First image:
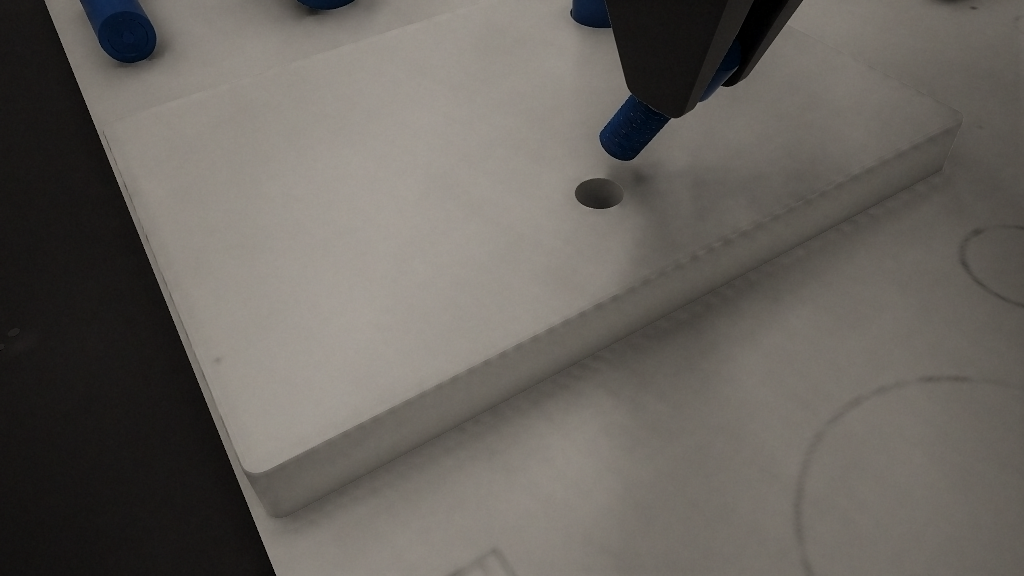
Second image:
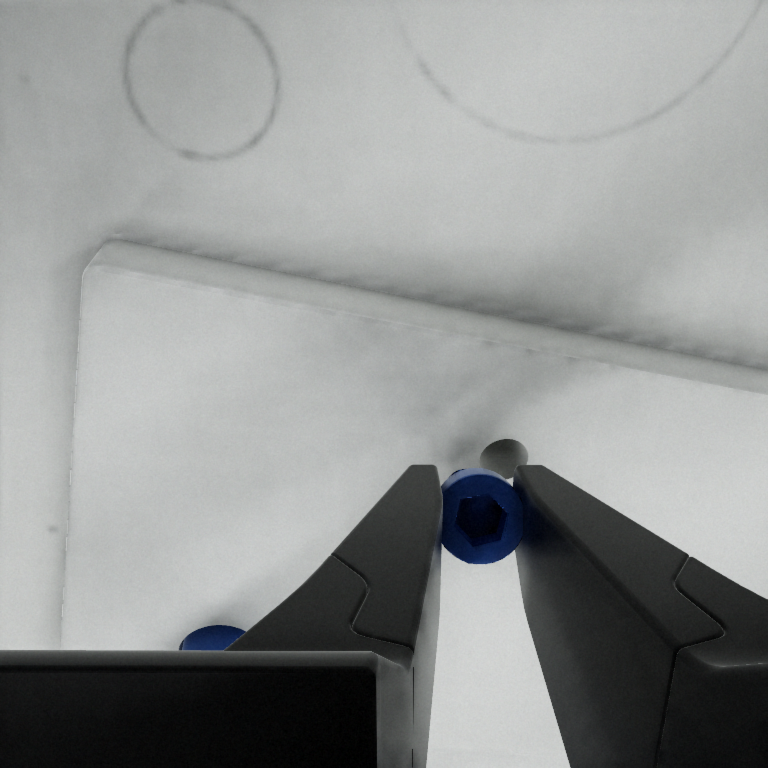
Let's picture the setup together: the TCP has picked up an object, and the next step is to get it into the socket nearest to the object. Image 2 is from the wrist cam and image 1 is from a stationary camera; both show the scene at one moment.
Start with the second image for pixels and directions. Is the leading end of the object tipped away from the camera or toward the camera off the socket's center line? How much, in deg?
30 degrees away
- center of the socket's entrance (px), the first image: x=599, y=192
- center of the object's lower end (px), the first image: x=617, y=144
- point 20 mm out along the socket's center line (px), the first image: x=603, y=99
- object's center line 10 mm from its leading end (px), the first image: x=646, y=111
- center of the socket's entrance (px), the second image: x=503, y=460
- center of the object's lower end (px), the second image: x=466, y=491
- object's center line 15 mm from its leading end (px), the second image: x=472, y=504
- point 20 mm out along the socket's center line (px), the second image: x=532, y=531
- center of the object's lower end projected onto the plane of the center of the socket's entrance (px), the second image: x=460, y=472
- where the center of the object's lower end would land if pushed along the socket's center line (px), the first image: x=616, y=168

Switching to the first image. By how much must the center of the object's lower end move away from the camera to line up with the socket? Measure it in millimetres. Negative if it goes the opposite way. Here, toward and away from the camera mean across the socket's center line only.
-7.7

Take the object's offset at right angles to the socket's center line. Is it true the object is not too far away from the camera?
No

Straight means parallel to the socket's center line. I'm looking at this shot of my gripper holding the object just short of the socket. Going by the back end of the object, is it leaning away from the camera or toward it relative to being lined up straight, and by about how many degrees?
Toward the camera, 13°

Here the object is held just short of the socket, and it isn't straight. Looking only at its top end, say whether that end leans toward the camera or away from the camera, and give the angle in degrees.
Toward the camera, 13°

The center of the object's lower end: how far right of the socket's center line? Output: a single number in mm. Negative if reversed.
3.0

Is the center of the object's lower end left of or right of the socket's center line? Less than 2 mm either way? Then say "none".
right
